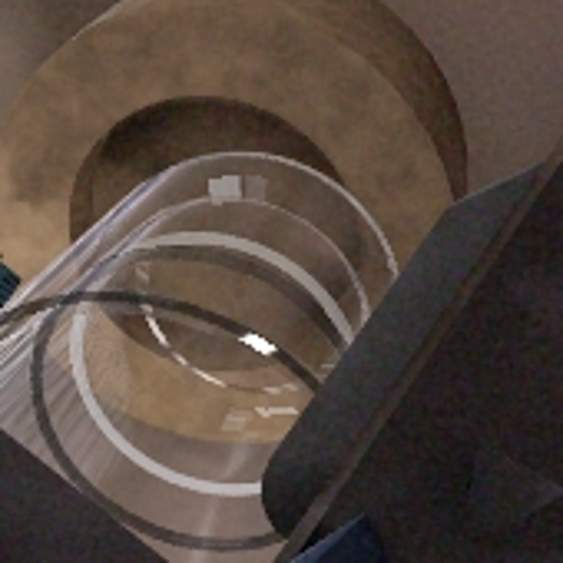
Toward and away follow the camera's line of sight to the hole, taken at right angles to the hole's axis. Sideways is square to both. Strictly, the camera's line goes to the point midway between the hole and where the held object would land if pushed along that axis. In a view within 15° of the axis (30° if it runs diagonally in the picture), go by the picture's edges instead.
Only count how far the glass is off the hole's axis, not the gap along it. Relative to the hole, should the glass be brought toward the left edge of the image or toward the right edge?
It should be brought toward the left edge.
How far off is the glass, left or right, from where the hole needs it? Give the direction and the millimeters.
9.6 mm right
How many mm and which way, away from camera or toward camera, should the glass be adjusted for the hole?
4.3 mm away from the camera.
